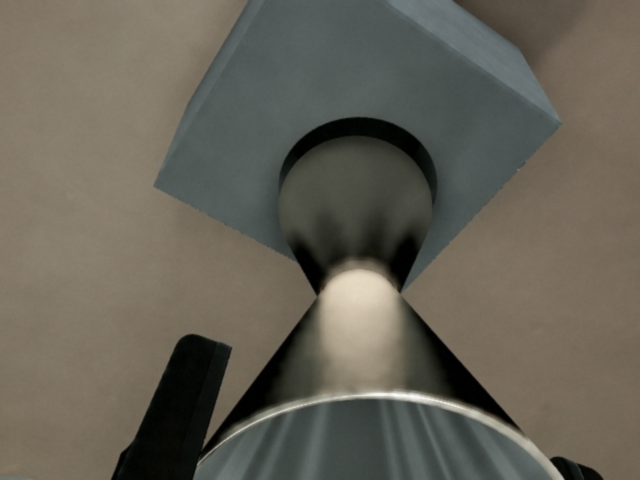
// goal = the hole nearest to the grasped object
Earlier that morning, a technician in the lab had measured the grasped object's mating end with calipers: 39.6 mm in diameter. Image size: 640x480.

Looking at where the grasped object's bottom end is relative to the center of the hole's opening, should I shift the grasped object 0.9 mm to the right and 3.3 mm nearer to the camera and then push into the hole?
Not yet. Swing the grasped object's back end 13° further from the camera, pivoting on its leading end. Then make that move, and slide it straight in.
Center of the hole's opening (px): (357, 189)
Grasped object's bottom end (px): (354, 210)
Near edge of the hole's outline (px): (355, 117)
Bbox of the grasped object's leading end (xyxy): [278, 135, 431, 279]
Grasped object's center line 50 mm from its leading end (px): (358, 298)
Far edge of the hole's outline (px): (359, 253)
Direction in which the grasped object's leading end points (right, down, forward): [0.03, -0.38, 0.92]
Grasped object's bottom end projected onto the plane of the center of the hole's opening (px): (354, 200)
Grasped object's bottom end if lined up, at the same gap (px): (357, 199)
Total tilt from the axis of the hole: 13°
